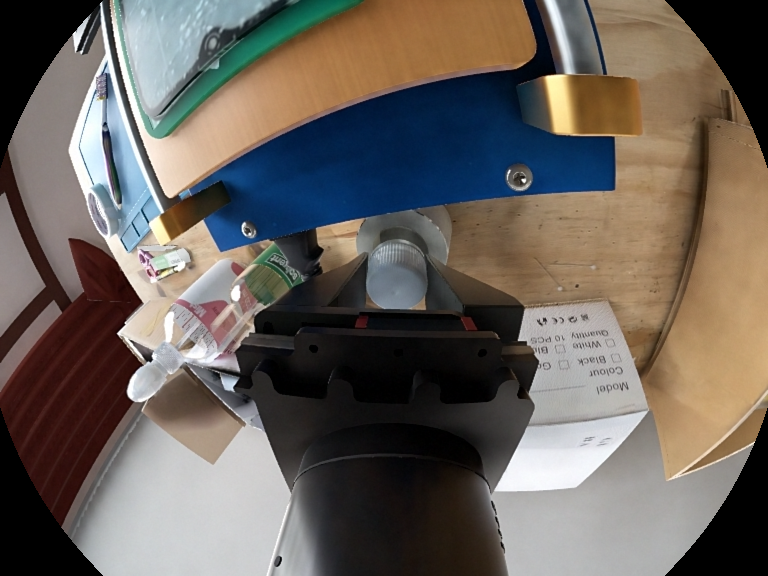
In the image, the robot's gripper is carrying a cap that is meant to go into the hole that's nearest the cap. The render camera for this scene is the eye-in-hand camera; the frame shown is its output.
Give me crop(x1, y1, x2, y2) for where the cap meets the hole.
crop(320, 200, 440, 320)
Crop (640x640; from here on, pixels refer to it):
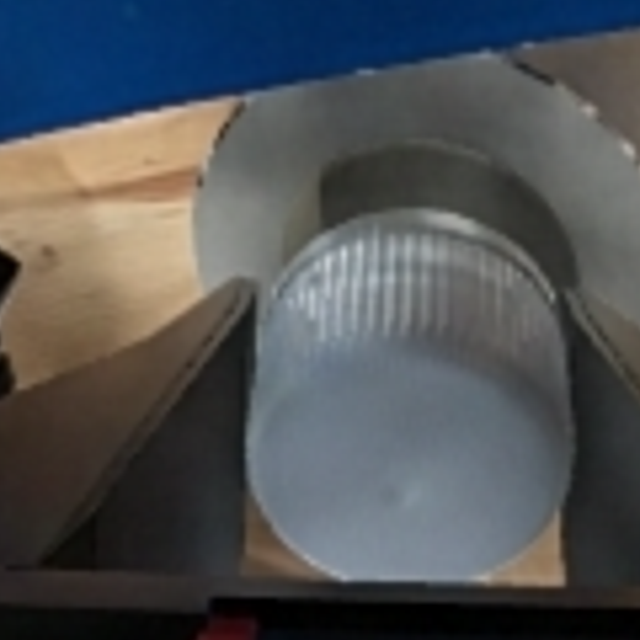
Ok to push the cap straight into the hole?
No. Swing the cap's tail end 12 deg left and 5 deg away from the camera, pivoting on its leading end. Move the cap 0.0014 m left and 0.0026 m toward the camera. Then slide it straight in.
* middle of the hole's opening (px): x=427, y=277
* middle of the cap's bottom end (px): x=413, y=340
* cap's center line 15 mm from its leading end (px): x=410, y=423
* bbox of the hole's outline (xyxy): [281, 138, 578, 403]
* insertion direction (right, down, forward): [0.27, -0.60, 0.75]
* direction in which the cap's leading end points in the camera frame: [0.05, -0.61, 0.79]
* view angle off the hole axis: 33 deg
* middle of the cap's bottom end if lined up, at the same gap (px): x=409, y=317
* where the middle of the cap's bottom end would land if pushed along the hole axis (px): x=431, y=299
